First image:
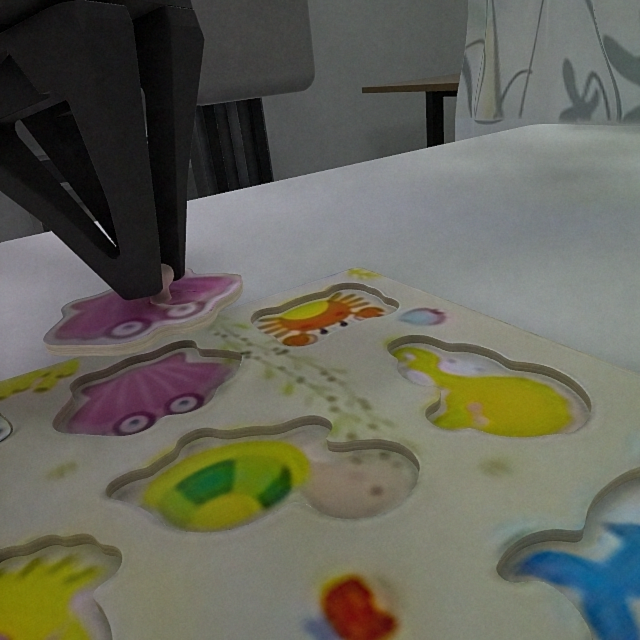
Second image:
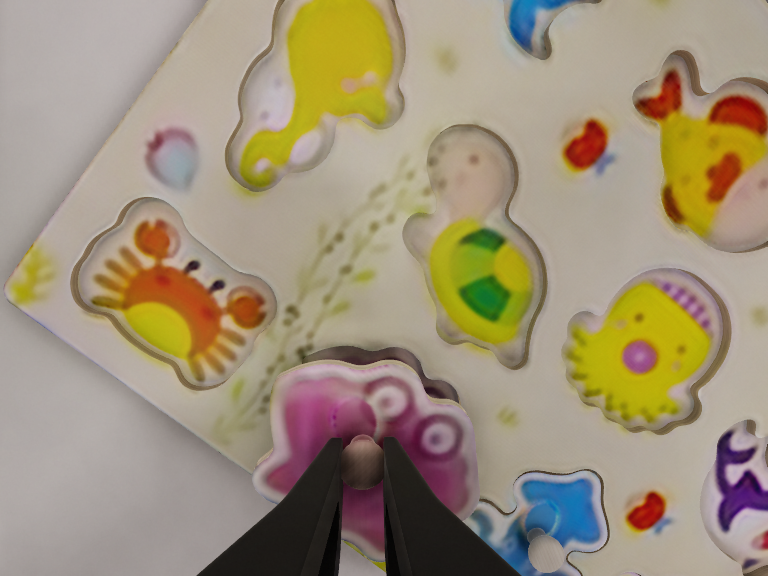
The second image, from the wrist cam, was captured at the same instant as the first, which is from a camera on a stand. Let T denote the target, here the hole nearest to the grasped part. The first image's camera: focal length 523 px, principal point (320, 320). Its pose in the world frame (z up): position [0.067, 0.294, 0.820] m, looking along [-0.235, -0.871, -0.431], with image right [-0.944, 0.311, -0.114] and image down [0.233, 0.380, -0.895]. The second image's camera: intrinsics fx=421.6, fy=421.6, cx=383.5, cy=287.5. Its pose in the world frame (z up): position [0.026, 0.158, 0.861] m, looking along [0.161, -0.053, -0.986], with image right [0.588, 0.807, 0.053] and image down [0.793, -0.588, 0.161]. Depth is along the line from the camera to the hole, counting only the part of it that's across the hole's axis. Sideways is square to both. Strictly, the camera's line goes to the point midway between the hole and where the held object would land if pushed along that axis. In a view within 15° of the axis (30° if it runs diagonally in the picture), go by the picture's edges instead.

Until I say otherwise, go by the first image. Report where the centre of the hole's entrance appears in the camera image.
(152, 384)
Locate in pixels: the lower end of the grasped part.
(150, 312)
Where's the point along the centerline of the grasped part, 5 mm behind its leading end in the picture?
(147, 298)
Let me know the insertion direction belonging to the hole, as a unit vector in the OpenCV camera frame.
[0.11, 0.90, 0.43]
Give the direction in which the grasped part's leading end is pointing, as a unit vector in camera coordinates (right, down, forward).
[0.12, 0.89, 0.43]
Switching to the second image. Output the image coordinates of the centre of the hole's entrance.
(378, 422)
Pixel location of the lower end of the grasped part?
(370, 451)
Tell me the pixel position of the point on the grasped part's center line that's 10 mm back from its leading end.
(371, 472)
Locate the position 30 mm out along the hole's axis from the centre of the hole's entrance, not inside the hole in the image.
(382, 474)
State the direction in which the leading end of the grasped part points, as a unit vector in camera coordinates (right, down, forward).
[-0.06, -0.16, 0.99]
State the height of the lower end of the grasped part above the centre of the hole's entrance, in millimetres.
27.1
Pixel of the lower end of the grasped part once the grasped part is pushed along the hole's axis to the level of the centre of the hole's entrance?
(368, 408)
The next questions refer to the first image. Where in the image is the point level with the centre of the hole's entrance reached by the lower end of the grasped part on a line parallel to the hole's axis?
(170, 380)
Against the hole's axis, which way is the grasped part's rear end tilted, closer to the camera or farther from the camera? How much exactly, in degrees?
0°
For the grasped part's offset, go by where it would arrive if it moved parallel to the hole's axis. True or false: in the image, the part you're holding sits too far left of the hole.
False
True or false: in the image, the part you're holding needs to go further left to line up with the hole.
True
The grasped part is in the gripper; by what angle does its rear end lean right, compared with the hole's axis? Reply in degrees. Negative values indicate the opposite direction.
0
